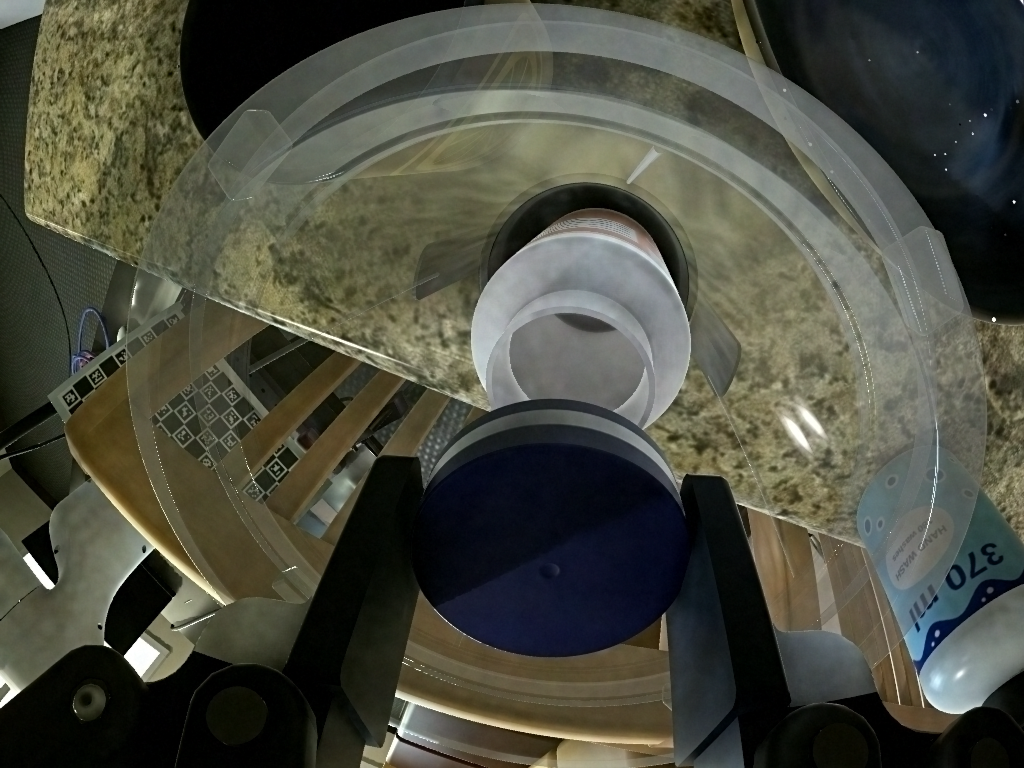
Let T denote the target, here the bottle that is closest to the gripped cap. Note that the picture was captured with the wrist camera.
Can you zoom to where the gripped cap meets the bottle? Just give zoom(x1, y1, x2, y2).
zoom(320, 240, 760, 680)
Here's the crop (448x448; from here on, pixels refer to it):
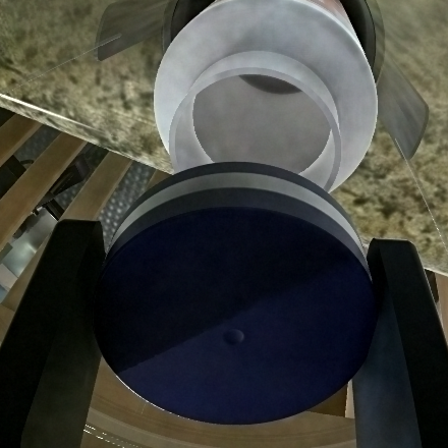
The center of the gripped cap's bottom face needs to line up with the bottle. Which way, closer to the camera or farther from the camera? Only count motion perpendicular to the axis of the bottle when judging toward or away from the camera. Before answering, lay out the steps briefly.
Leading end at [235, 280], bottle at [253, 152]
Gap along the axis ≈ 21.5 mm
Pushed straight on, it lands at [252, 207]
Its miss has a component of 54.4 px farther from the camera
Scale that way ≈ 4.69 px/mm
Offset = 54.4 / 4.69 = 11.6 mm
So: closer
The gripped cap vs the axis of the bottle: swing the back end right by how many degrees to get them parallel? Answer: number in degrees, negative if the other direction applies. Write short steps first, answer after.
Leading end at [235, 280]
10 mm back along its center line: [234, 321]
If it were straight, that would be at [225, 326]
The difference has a component of 7.7 px right
At about 7.19 px/mm, that's 7.7 / 7.19 = 1.1 mm
Its back end leans asin(1.1 / 10) = 6° that way, so its leading end points left
So: -6
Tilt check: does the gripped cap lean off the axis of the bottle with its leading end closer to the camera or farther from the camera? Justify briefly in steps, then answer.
Leading end at [235, 280]
10 mm back along its center line: [234, 321]
If it were straight, that would be at [225, 326]
The difference has a component of 6.1 px closer to the camera
At about 4.88 px/mm, that's 6.1 / 4.88 = 1.2 mm
Its back end leans asin(1.2 / 10) = 7° that way, so its leading end points farther from the camera
So: farther
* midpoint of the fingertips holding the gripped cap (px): [237, 274]
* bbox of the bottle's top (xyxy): [168, 66, 341, 225]
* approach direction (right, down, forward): [0.21, -0.42, 0.88]
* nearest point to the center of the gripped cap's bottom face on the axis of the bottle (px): [236, 217]
